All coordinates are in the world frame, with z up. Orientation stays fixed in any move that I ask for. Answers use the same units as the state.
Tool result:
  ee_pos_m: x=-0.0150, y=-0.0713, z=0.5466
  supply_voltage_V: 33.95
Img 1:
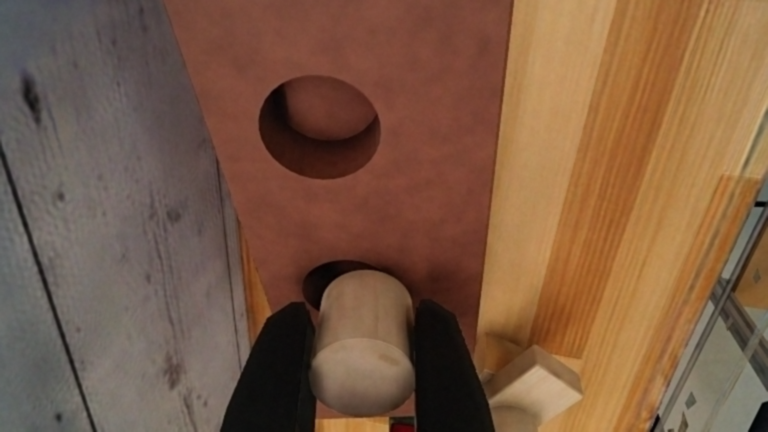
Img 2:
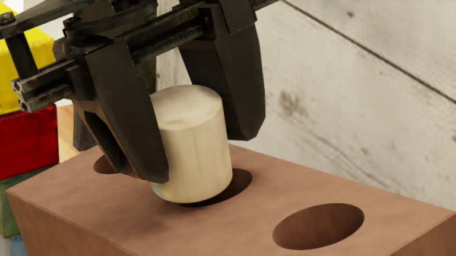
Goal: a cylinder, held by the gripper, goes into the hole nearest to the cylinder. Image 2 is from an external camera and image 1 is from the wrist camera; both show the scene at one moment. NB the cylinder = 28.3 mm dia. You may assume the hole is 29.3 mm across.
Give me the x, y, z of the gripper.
x=-0.0150, y=-0.0713, z=0.5466
